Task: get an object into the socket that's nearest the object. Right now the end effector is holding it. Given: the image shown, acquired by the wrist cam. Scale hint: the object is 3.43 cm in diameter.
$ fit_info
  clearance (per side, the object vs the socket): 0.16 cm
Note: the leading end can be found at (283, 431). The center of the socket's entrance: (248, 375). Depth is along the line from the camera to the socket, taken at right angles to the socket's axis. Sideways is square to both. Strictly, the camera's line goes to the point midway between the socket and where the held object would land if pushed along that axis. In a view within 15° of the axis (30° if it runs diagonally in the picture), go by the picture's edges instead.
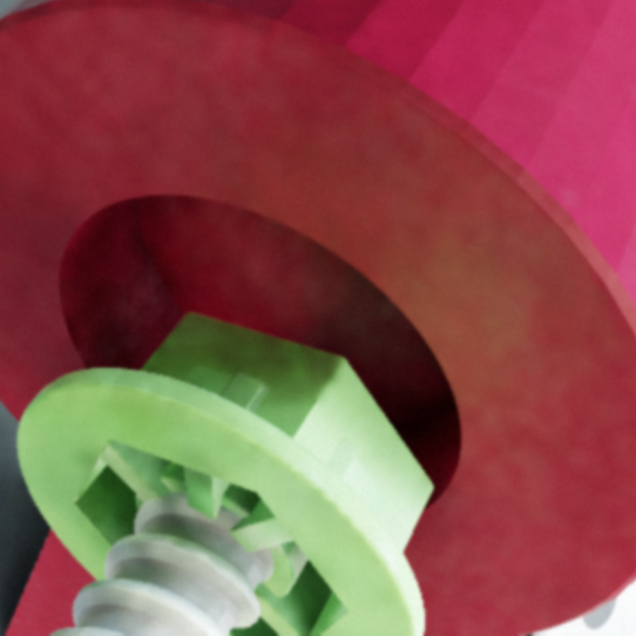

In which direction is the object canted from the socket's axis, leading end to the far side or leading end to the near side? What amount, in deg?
1 degree to the near side

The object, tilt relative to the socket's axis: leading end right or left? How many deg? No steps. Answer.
1 degree right
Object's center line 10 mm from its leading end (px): (222, 525)
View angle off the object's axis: 58 degrees
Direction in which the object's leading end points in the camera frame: [0.45, -0.60, 0.66]
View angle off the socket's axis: 55 degrees
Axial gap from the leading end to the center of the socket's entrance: 3 mm
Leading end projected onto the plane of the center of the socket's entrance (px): (297, 408)
